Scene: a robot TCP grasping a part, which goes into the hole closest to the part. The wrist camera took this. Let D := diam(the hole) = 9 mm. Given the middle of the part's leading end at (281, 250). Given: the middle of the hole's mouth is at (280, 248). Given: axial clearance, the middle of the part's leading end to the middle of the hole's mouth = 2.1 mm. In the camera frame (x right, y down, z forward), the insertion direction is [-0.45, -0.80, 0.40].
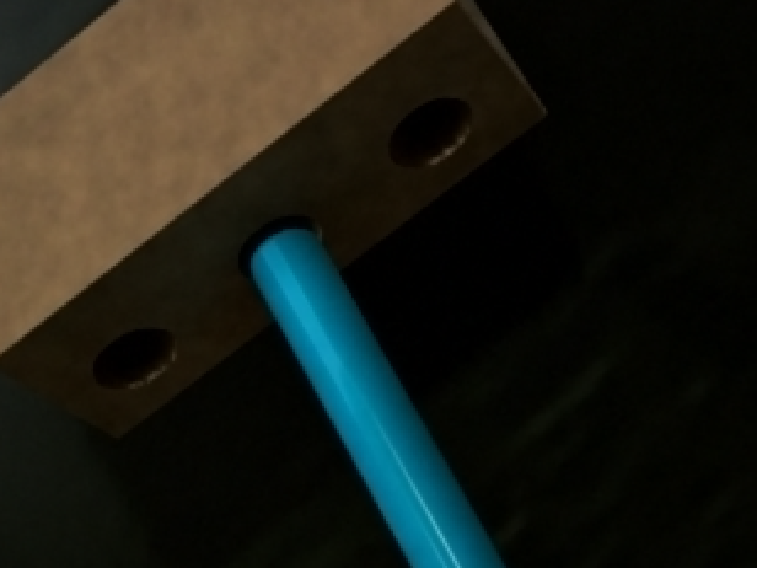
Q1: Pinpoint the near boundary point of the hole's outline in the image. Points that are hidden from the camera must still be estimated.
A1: (266, 223)

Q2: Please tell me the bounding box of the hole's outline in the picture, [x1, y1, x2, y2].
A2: [238, 215, 321, 280]

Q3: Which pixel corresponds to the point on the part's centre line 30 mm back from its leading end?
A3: (416, 491)

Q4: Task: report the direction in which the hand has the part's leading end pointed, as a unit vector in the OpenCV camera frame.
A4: [-0.45, -0.80, 0.40]

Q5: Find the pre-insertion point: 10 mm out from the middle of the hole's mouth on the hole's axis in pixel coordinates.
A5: (322, 324)

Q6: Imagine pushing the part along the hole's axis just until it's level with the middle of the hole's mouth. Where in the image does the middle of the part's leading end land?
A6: (272, 234)

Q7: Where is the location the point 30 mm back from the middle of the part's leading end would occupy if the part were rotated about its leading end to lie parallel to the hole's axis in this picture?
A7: (417, 490)

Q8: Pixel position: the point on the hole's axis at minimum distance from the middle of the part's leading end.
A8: (289, 264)

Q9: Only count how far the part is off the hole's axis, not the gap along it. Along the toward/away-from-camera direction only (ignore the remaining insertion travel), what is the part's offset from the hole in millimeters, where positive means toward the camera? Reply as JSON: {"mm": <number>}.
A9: {"mm": 2.7}

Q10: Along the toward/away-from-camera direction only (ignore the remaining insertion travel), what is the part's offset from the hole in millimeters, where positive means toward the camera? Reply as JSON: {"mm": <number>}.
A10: {"mm": 2.7}

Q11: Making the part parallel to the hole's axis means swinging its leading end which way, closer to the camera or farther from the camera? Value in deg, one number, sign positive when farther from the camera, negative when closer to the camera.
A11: 0

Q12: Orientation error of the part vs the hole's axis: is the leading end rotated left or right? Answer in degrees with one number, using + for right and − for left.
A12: 0
